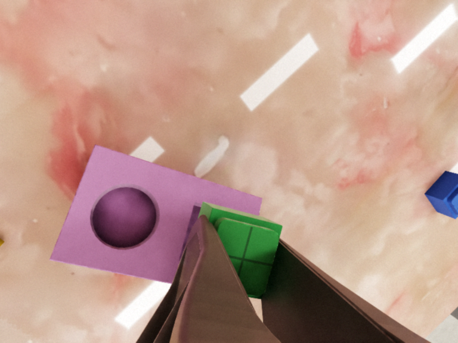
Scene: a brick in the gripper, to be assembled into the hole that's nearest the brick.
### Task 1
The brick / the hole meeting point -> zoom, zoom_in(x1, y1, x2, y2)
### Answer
zoom_in(130, 140, 290, 300)
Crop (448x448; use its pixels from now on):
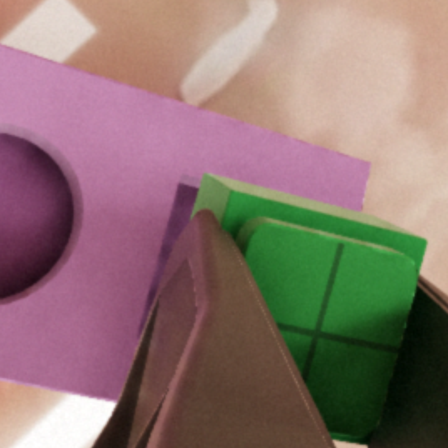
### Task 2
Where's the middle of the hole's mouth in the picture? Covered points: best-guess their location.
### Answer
(237, 276)
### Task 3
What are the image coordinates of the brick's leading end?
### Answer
(267, 286)
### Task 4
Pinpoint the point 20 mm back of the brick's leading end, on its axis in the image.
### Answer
(306, 324)
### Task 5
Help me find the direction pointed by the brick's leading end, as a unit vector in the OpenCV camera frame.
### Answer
[-0.29, -0.03, 0.96]
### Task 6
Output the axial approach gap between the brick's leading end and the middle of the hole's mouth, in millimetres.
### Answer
24.0 mm
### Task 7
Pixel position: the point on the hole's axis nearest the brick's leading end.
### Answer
(282, 282)
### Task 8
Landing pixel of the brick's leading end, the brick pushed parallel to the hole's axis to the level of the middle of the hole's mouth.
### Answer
(224, 280)
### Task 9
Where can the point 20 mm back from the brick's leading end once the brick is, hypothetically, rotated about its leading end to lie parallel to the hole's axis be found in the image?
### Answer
(316, 294)
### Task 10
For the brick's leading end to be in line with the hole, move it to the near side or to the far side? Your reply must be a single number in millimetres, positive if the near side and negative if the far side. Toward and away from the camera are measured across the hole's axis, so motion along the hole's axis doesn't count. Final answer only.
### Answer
-2.7
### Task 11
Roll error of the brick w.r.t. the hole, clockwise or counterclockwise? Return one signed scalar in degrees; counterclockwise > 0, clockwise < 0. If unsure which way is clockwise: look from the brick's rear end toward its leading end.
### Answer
+2
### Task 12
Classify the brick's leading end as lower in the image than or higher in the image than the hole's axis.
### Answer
lower
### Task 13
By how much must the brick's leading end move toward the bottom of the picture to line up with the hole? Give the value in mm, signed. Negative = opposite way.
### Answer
-1.0
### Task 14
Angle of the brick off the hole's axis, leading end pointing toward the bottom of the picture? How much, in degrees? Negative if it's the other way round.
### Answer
-13
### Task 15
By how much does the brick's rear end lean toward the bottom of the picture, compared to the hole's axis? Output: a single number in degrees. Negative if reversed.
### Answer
+13
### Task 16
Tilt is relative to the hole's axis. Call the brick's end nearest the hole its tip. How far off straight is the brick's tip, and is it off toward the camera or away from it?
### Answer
2°, away from the camera
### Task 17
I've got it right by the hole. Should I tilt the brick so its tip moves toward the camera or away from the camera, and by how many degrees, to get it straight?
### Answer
Tip toward the camera, 2°
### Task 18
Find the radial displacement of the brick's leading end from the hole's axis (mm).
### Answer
2.9 mm
